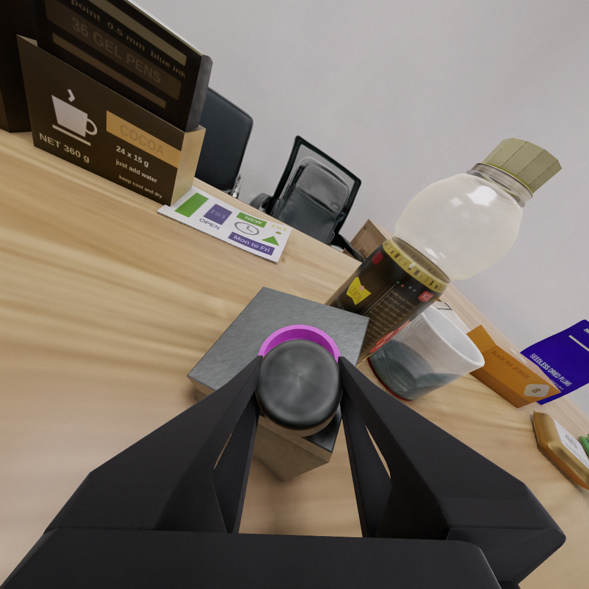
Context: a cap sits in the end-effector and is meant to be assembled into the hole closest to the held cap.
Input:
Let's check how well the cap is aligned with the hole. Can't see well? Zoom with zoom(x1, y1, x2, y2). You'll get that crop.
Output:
zoom(80, 229, 440, 589)
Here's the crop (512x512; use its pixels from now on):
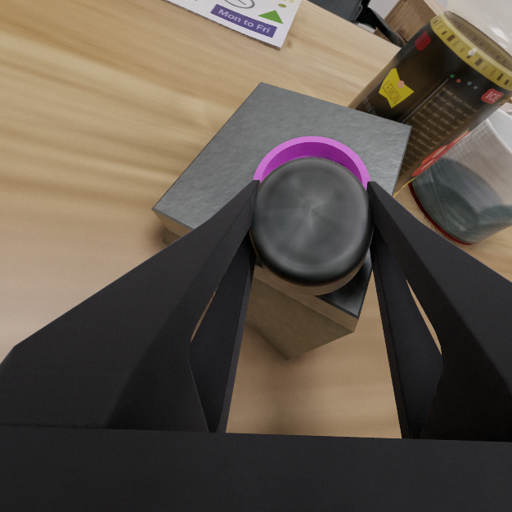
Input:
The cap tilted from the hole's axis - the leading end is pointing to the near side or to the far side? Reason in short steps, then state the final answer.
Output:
If it were straight, the cap would be seen about 23° from end-on
It's seen about 19° from end-on
Its tail end leans 23 - 19 = 4° to the near side, so its leading end points to the far side
Final answer: far side
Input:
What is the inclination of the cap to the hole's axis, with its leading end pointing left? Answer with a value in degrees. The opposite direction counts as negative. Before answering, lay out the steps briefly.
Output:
Leading end at (311, 228)
10 mm back along its center line: (311, 217)
If it were straight, that would be at (310, 215)
The difference has a component of 0.3 px right
At about 2.92 px/mm, that's 0.3 / 2.92 = 0.1 mm
Its tail end leans asin(0.1 / 10) = 1° that way, so its leading end points left
Final answer: 1
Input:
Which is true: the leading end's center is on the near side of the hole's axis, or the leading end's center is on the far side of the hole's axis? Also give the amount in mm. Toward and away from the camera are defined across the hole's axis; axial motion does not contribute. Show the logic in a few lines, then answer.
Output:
Leading end at (311, 228), hole at (311, 182)
Gap along the axis ≈ 12.1 mm
Pushed straight in, it lands at (312, 241)
Its miss has a component of 58.3 px to the near side
Scale that way ≈ 2.27 px/mm
Offset = 58.3 / 2.27 = 25.7 mm
Final answer: near side, 25.7 mm
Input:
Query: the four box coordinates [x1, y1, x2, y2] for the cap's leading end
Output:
[254, 175, 369, 296]
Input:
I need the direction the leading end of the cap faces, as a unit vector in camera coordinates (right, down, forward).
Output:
[0.02, 0.68, 0.74]
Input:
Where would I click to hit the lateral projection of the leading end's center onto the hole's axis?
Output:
(310, 167)
